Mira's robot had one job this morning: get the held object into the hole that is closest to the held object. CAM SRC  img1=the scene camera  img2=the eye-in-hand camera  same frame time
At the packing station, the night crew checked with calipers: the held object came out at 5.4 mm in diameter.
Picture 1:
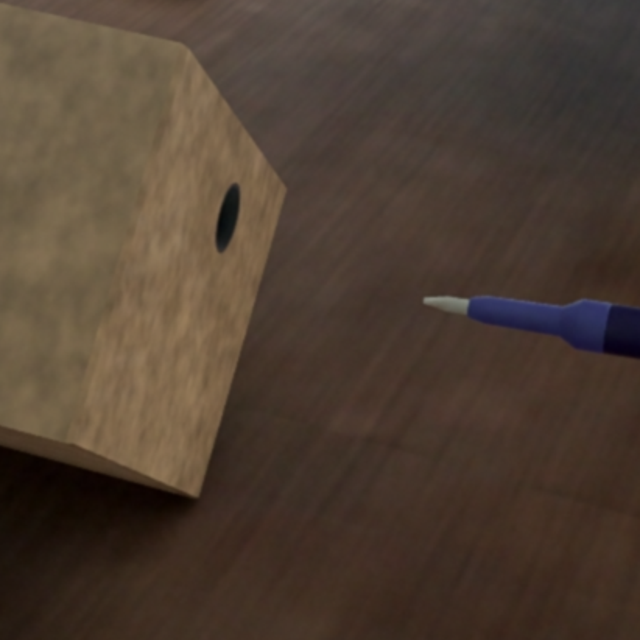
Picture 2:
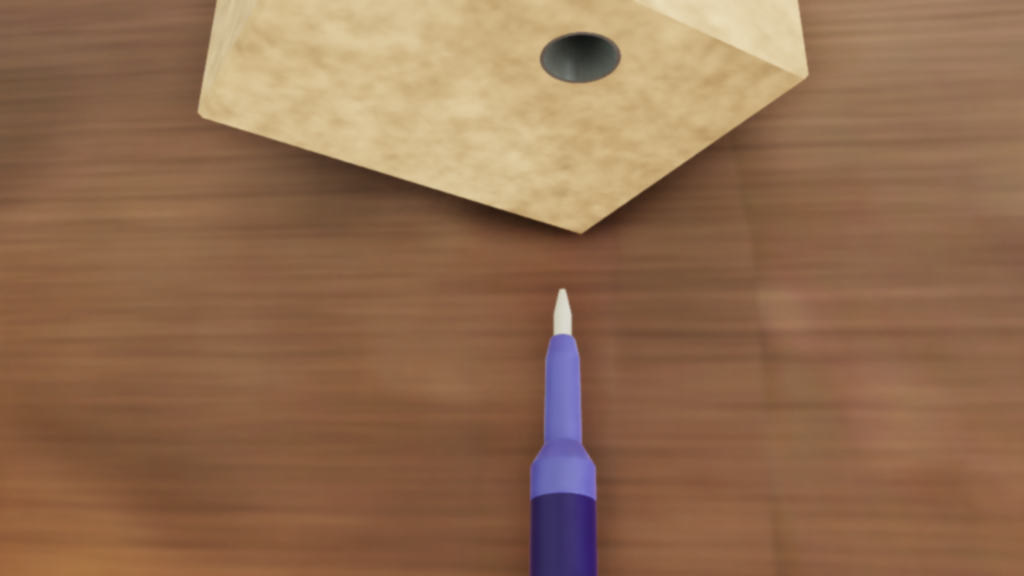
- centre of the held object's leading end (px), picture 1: (424, 300)
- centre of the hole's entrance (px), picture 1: (228, 218)
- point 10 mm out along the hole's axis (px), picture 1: (313, 238)
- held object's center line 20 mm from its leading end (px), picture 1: (608, 328)
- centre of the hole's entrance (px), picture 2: (580, 58)
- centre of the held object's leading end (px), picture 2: (562, 290)
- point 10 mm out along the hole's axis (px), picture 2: (582, 144)
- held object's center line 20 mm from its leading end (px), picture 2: (563, 503)
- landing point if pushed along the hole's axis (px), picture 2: (559, 78)
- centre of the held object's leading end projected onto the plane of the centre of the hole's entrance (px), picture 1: (218, 250)

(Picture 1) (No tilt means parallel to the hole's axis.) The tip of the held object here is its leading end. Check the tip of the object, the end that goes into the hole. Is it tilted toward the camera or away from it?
Away from it

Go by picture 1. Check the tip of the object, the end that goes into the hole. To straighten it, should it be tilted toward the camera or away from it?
Toward the camera

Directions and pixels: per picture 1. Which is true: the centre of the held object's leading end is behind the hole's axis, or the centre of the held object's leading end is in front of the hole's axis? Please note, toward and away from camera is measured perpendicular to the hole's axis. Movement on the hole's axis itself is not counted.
in front

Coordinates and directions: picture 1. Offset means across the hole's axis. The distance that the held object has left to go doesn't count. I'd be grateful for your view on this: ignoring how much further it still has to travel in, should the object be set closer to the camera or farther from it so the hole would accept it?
farther

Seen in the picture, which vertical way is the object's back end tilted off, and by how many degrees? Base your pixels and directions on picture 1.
Up, 5°
